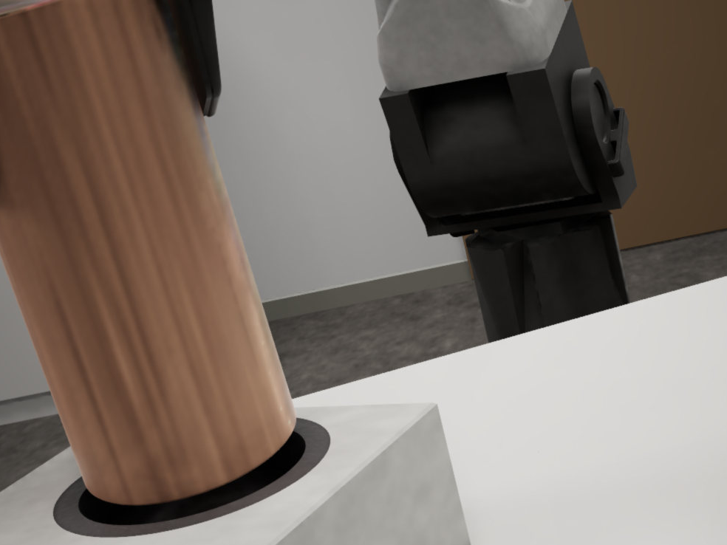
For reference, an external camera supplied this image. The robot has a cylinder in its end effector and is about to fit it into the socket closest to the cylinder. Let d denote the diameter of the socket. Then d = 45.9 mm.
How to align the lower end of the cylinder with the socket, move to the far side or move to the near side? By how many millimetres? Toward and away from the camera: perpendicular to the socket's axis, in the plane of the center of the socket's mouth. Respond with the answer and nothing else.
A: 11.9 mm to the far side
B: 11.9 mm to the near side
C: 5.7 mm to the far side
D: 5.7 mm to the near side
D
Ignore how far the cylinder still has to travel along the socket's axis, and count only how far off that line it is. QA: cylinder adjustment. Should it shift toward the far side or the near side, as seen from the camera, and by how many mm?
Near side, 5.7 mm
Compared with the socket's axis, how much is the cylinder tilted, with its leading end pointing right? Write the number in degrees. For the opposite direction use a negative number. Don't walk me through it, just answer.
3
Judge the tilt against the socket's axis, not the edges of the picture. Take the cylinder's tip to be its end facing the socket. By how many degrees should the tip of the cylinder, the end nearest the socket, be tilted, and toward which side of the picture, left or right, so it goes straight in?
3° to the left
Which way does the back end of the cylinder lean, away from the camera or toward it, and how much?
Toward the camera, 7 degrees.
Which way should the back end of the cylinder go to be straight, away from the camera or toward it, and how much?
Away from the camera, 7 degrees.
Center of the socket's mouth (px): (192, 472)
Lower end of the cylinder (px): (190, 446)
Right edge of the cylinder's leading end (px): (295, 410)
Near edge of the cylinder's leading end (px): (204, 493)
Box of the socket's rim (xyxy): [79, 426, 305, 525]
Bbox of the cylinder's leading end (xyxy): [84, 392, 296, 506]
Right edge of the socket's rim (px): (304, 439)
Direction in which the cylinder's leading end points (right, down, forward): [0.25, 0.90, 0.36]
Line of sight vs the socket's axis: 71°
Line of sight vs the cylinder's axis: 65°
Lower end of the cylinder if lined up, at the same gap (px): (187, 456)
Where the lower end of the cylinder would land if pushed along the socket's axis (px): (195, 462)
